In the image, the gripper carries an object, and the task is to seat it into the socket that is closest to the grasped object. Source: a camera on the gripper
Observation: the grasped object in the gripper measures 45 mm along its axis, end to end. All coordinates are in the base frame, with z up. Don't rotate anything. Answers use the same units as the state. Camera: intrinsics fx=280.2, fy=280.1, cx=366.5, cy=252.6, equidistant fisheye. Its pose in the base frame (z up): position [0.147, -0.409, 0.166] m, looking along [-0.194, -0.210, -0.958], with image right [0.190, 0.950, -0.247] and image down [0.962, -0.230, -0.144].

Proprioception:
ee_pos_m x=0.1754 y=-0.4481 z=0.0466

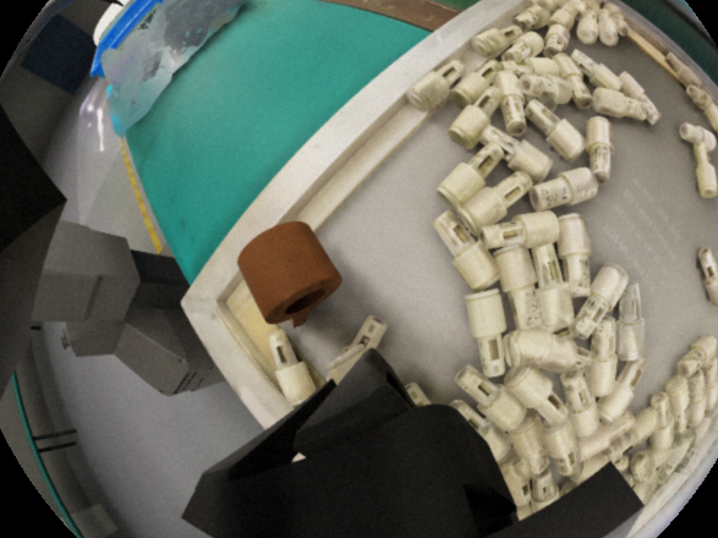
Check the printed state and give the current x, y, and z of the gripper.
x=0.1754 y=-0.4481 z=0.0466
